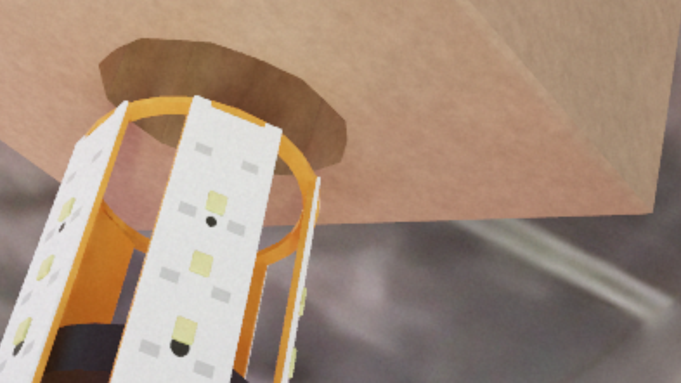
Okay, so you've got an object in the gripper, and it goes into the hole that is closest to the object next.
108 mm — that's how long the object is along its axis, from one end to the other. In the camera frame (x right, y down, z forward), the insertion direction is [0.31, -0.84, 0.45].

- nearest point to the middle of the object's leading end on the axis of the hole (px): (197, 182)
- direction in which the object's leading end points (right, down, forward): [0.22, -0.67, 0.71]

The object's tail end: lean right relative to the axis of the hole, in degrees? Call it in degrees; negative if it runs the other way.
3

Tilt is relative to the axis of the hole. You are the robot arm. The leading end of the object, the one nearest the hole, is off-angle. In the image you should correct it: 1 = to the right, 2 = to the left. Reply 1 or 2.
1
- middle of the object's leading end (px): (196, 186)
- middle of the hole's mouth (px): (221, 111)

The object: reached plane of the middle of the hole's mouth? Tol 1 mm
no

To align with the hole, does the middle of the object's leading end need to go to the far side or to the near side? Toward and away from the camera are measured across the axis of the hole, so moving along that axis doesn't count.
near side

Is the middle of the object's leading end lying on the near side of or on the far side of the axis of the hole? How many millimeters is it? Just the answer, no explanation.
1.7 mm to the far side

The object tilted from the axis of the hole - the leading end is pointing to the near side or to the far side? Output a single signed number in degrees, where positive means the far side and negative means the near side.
18

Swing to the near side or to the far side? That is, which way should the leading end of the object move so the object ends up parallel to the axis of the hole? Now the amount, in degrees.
18° to the near side
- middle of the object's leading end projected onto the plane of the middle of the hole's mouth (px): (220, 116)
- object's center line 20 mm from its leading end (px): (170, 286)
